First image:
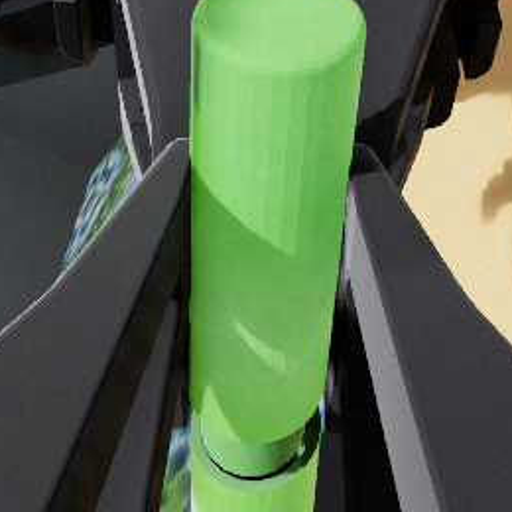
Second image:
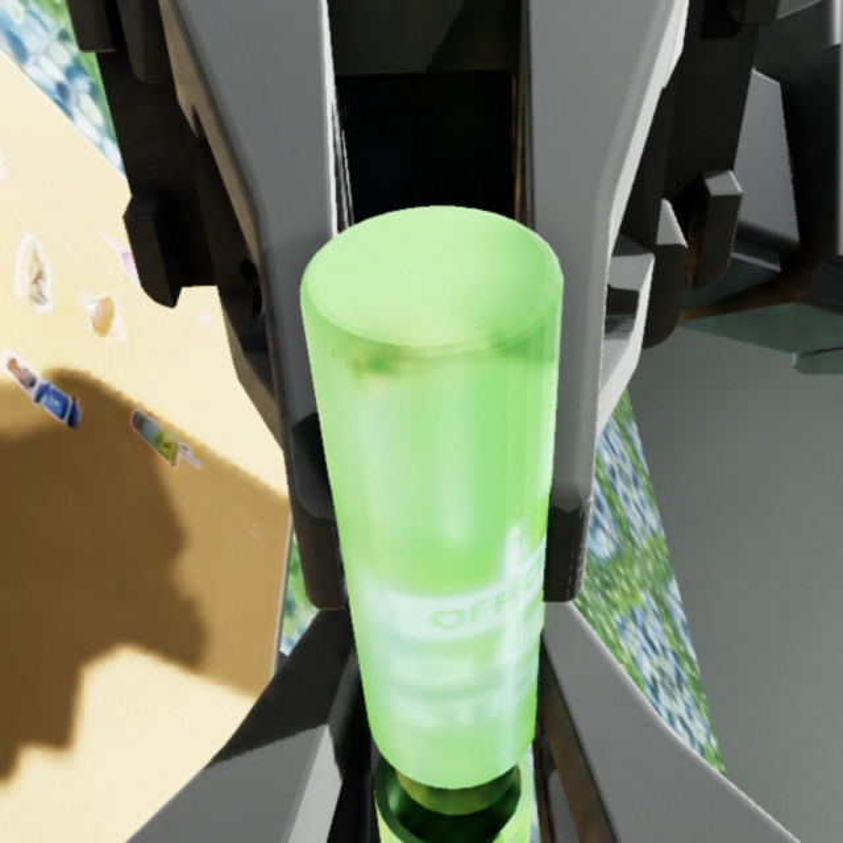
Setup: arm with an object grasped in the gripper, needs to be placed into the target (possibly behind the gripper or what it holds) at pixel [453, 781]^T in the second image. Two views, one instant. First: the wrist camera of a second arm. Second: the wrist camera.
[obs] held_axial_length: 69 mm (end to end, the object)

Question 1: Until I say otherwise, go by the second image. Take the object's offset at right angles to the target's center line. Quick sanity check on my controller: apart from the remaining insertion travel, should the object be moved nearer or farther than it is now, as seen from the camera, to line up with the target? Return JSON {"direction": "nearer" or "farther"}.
{"direction": "nearer"}
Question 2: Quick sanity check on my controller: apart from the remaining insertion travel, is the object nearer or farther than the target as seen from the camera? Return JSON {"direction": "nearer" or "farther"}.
{"direction": "farther"}
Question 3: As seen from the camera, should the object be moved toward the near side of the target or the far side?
near
